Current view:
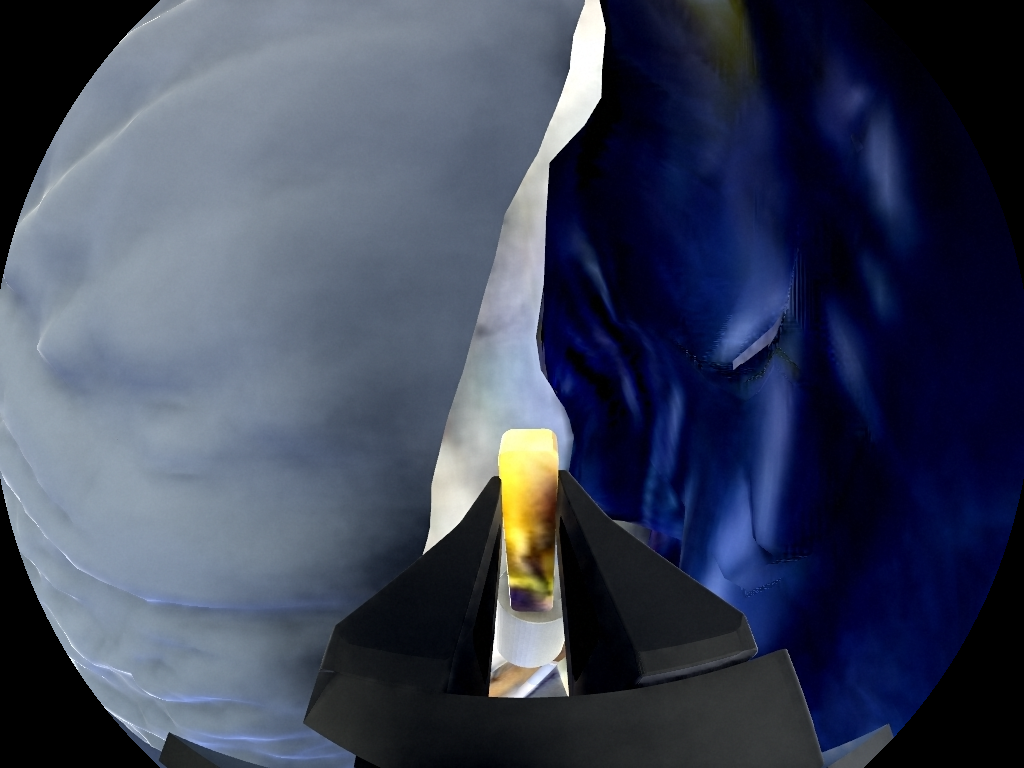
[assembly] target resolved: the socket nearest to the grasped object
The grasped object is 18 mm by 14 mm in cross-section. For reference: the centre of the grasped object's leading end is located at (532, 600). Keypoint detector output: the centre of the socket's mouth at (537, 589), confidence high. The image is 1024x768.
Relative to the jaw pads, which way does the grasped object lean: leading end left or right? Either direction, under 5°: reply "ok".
ok

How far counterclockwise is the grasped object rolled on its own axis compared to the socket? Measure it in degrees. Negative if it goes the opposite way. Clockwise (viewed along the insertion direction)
-14

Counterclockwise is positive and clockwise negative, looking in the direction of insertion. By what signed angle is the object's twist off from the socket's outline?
-14°

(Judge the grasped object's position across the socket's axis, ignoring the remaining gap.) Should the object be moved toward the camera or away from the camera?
away from the camera

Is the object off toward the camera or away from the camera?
toward the camera

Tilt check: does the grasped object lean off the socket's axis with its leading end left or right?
Right

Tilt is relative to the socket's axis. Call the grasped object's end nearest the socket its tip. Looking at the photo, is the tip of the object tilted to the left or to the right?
To the right.

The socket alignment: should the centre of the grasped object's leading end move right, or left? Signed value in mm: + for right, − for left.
1.8

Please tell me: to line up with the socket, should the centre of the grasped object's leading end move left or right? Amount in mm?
1.8 mm right

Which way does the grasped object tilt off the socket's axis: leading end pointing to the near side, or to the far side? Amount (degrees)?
1° to the far side
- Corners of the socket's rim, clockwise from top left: (514, 579), (553, 574), (562, 599), (520, 605)
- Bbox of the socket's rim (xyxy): [514, 574, 562, 605]
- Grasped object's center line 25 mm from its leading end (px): (531, 566)
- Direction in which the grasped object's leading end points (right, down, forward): [0.05, 0.93, 0.36]
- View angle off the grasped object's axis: 34°
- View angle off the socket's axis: 37°
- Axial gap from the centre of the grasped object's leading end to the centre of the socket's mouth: 4.9 mm
